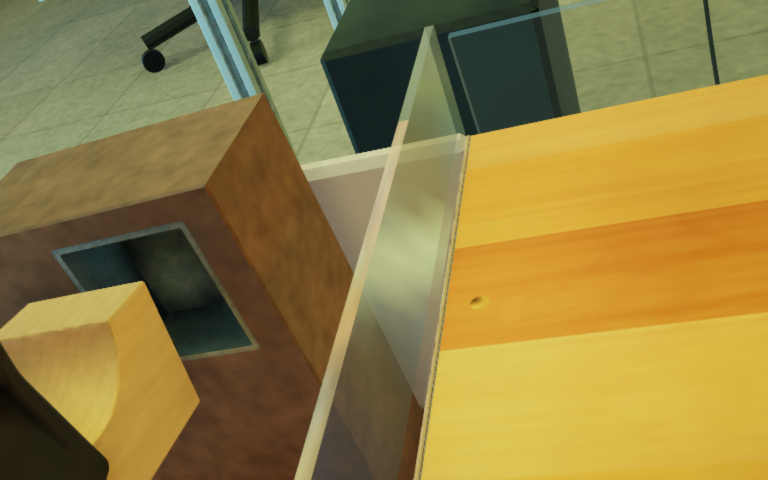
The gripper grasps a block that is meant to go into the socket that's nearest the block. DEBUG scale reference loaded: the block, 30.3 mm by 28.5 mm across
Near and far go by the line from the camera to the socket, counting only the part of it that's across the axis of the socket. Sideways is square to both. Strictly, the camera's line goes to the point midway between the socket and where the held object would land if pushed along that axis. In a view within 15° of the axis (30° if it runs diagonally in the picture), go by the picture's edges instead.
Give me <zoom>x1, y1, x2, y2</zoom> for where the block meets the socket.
<zoom>0, 100, 380, 480</zoom>
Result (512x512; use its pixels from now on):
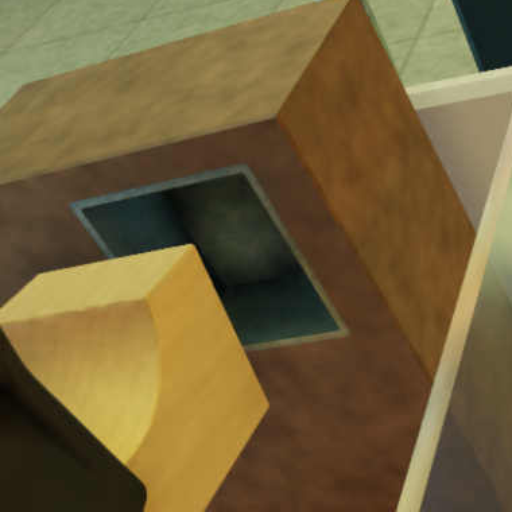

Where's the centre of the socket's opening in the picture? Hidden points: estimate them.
[212, 270]

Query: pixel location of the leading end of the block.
[155, 339]

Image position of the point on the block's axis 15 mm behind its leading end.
[107, 398]

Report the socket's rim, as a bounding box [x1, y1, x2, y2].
[79, 172, 340, 354]

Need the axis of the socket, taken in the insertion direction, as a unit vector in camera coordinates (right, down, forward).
[0.18, -0.60, 0.78]

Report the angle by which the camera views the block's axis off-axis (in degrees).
44.6

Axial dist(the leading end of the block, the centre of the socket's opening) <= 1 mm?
no

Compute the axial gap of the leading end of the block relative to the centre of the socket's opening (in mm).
14.6

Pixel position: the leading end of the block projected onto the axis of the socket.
[175, 332]

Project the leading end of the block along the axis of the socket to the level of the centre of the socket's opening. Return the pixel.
[193, 277]

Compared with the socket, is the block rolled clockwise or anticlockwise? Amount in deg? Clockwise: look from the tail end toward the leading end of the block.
2.0° clockwise

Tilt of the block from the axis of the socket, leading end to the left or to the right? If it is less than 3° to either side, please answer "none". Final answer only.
right

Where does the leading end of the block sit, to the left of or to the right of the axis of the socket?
left

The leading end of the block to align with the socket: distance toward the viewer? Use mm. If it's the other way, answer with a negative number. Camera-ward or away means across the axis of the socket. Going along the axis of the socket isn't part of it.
3.8

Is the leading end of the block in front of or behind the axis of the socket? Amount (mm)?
3.8 mm behind

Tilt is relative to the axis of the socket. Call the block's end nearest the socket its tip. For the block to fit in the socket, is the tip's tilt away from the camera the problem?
Yes

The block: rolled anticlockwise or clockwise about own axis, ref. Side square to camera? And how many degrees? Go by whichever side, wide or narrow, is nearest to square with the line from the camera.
33.2° clockwise
